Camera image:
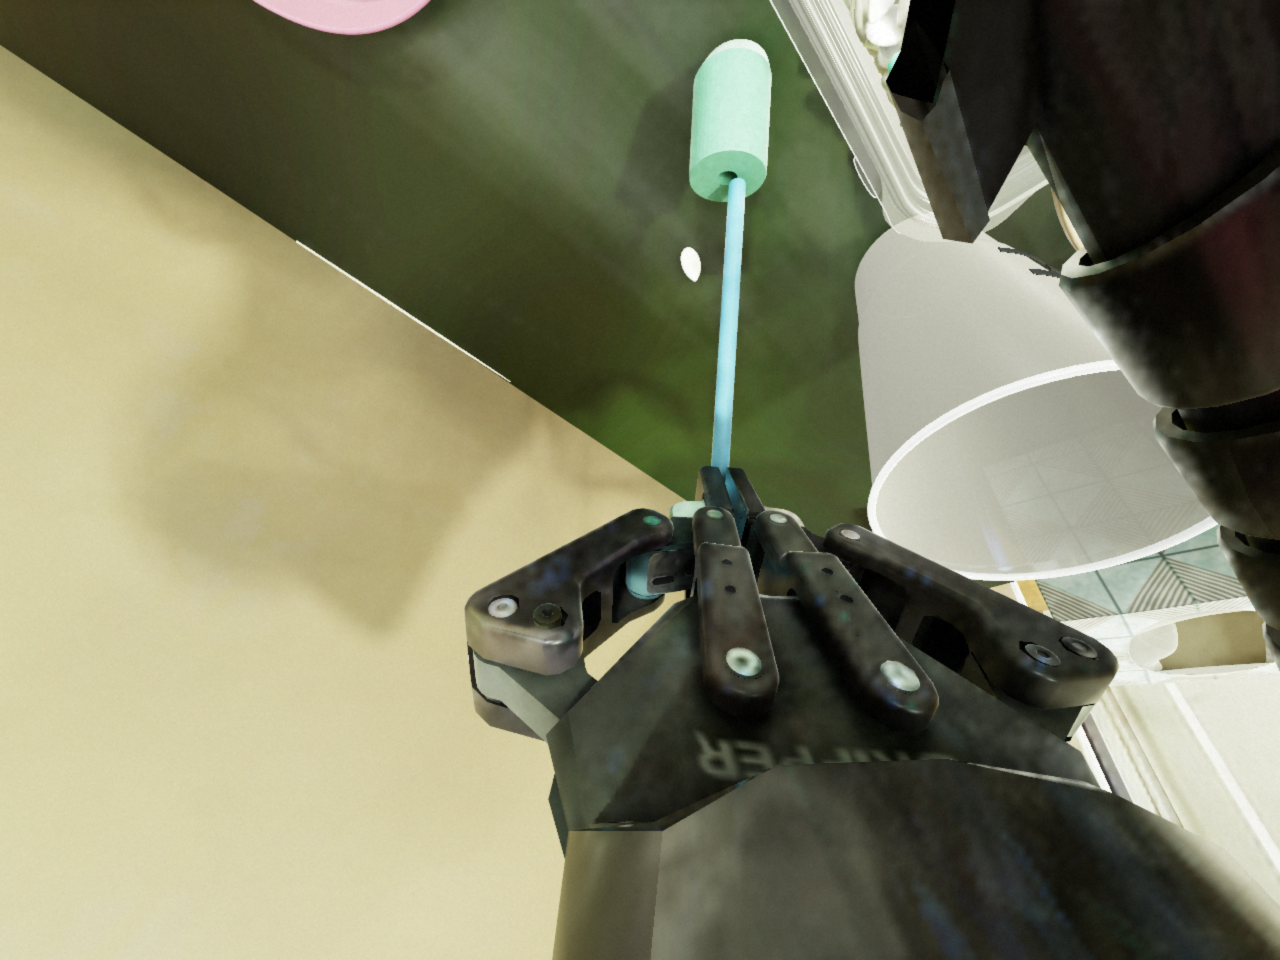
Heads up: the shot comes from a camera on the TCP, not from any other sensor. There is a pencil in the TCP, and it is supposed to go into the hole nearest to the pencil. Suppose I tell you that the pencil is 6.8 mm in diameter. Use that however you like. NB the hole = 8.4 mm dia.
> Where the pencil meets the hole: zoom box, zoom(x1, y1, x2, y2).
zoom(700, 140, 820, 260)
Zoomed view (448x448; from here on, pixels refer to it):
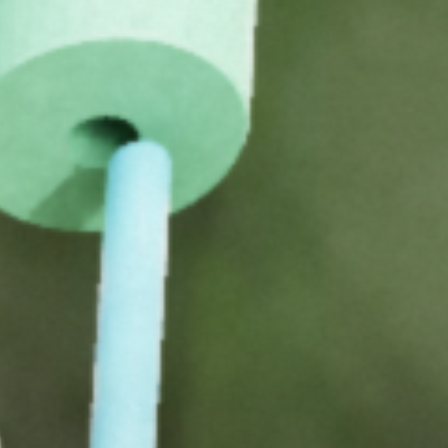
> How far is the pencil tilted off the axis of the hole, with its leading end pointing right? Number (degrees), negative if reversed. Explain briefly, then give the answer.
Leading end at (139, 159)
20 mm back along its center line: (129, 331)
If it were straight, that would be at (130, 342)
The difference has a component of 2.1 px left
At about 9.41 px/mm, that's 2.1 / 9.41 = 0.2 mm
Its back end leans asin(0.2 / 20) = 1° that way, so its leading end points right
Answer: +1
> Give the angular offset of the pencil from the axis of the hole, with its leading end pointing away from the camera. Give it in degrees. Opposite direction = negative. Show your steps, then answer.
Leading end at (139, 159)
20 mm back along its center line: (129, 331)
If it were straight, that would be at (130, 342)
The difference has a component of 10.6 px closer to the camera
At about 5.24 px/mm, that's 10.6 / 5.24 = 2.0 mm
Its back end leans asin(2.0 / 20) = 6° that way, so its leading end points farther from the camera
Answer: +6
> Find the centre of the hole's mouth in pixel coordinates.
(101, 142)
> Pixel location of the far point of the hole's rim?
(100, 168)
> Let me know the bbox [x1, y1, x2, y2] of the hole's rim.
[62, 116, 140, 168]
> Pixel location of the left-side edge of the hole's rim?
(62, 145)
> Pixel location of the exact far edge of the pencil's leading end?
(138, 182)
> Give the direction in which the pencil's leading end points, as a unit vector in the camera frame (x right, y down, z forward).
[0.08, -0.99, 0.10]
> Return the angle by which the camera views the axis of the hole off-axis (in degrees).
56
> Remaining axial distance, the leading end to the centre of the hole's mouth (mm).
2.1 mm
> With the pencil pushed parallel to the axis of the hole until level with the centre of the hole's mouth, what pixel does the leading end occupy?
(140, 140)
